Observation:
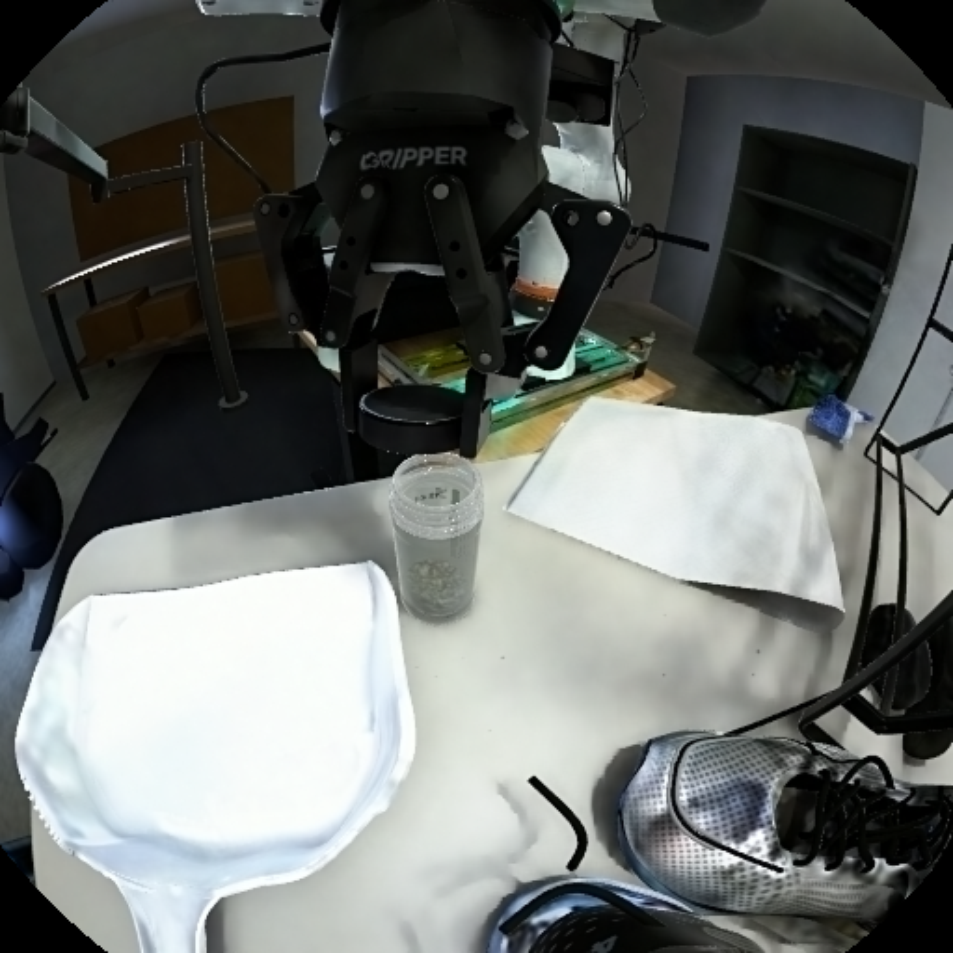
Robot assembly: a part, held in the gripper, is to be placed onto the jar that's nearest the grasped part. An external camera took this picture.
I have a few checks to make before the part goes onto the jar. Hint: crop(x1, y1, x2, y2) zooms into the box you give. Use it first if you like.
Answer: crop(340, 350, 530, 540)
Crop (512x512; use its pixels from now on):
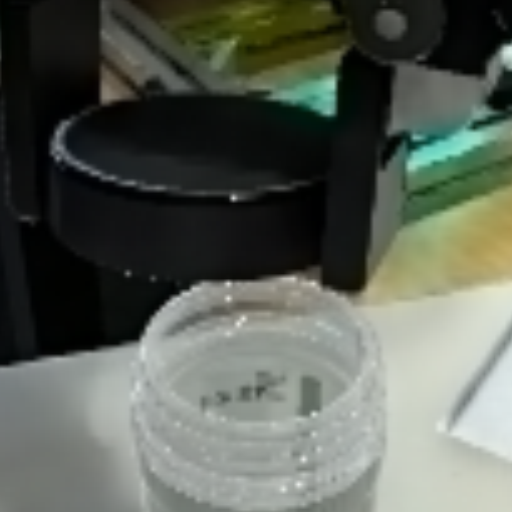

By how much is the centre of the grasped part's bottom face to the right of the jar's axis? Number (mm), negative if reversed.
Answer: -9

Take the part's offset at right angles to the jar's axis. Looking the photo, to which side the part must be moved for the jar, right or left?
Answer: Right

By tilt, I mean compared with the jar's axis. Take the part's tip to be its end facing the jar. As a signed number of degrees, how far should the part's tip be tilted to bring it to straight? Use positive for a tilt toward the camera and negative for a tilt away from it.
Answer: -11°

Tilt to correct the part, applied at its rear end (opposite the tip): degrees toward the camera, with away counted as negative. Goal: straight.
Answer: 11°

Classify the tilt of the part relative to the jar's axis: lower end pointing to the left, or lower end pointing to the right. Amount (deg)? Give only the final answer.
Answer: left, 3°

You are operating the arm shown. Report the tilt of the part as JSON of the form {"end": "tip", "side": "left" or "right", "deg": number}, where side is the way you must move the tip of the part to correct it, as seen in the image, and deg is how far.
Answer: {"end": "tip", "side": "right", "deg": 3}

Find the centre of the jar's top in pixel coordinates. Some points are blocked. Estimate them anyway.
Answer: (259,345)

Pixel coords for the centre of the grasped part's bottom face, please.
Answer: (204,213)

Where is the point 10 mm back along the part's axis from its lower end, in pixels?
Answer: (206,155)

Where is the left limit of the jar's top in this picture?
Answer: (137,347)

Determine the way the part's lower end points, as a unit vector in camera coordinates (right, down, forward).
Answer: [-0.09, 0.87, 0.49]

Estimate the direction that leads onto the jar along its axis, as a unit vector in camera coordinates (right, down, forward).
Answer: [-0.06, 0.76, 0.65]

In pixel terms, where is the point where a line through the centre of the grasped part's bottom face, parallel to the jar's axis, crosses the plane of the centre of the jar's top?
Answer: (209,346)

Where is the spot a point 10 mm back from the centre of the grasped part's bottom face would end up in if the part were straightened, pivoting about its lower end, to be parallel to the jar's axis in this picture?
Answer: (203,160)
